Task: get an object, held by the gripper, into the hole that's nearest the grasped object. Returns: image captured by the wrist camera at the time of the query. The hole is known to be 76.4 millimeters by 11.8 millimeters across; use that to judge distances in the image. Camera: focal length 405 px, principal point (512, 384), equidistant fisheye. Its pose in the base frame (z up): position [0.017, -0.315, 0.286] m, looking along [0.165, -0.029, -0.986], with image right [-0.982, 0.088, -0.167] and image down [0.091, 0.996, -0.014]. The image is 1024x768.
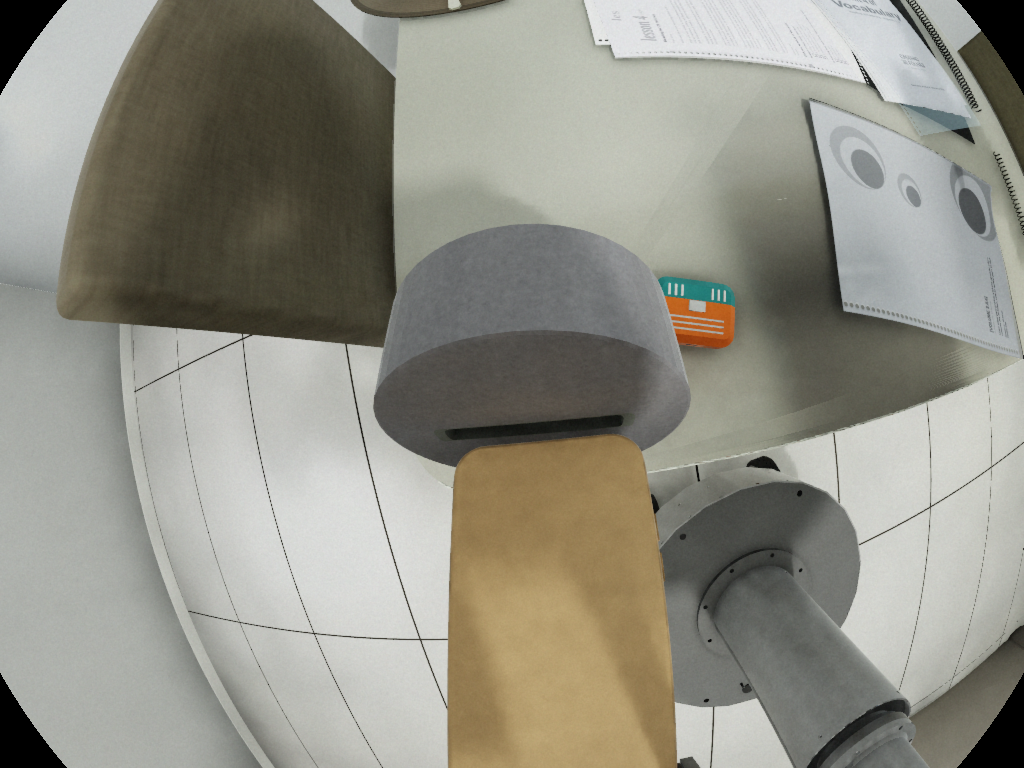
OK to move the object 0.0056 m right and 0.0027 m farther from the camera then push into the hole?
No. That move goes the wrong way. Swing the object's rear end 6 deg farther from the camera, pivoting on its leading end. Move the object 0.0056 m left and 0.0027 m farther from the camera. Then guide it straight in.
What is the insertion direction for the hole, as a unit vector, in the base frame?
[0.01, -0.87, -0.48]
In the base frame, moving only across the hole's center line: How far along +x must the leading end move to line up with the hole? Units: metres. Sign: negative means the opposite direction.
0.0059
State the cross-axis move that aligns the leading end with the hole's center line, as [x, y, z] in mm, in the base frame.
[5.9, 1.0, -1.8]
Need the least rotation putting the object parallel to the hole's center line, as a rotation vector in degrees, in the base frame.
[-6, 1, -2]
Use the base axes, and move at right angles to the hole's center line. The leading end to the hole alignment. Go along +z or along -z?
-z
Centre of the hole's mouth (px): (532, 428)
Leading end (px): (547, 443)
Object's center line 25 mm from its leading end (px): (550, 501)
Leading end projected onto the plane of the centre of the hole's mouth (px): (546, 425)
